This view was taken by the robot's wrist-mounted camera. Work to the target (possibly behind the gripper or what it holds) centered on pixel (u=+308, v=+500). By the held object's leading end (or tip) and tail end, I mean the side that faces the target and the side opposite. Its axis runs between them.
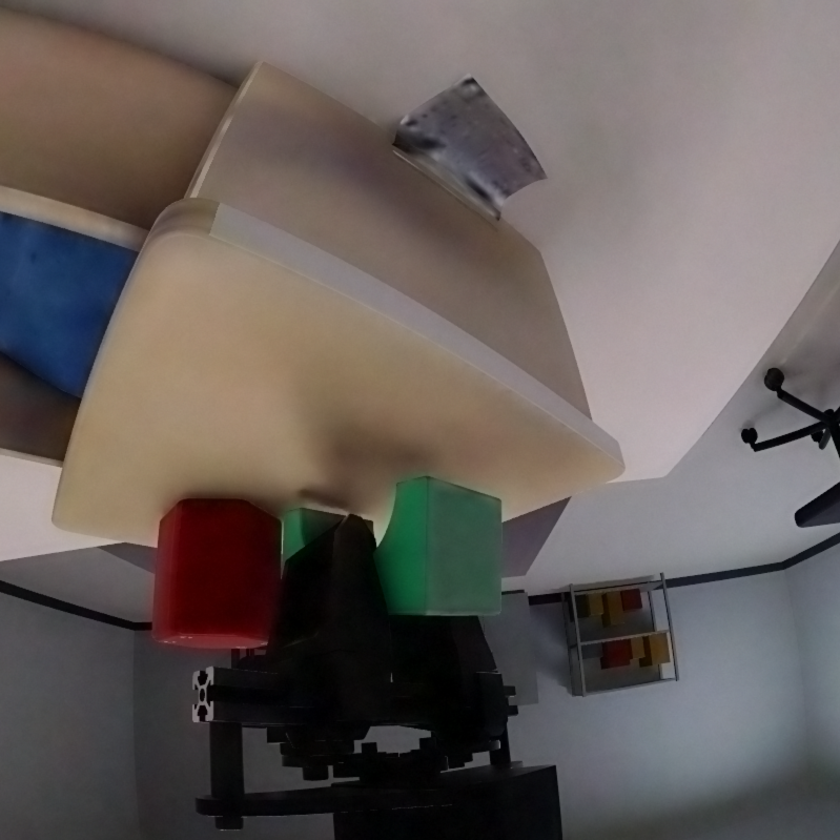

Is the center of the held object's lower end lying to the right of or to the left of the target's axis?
right
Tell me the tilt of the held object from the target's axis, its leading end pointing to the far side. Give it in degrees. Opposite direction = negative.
-9.8
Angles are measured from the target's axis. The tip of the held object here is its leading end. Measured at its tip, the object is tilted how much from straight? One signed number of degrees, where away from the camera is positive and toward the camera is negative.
-9.8°
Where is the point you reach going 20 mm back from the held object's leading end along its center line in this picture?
(382, 576)
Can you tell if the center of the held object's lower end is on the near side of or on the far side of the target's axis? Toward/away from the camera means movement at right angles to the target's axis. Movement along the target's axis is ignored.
near side
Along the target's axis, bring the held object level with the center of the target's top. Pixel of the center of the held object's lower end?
(382, 474)
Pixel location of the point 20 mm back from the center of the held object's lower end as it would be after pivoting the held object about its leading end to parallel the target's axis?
(387, 574)
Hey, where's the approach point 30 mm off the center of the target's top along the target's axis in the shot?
(309, 593)
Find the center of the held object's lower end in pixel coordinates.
(383, 503)
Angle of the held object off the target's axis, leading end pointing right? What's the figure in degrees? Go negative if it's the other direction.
3.6
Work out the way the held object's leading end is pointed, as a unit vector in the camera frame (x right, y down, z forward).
[0.02, -0.99, 0.15]
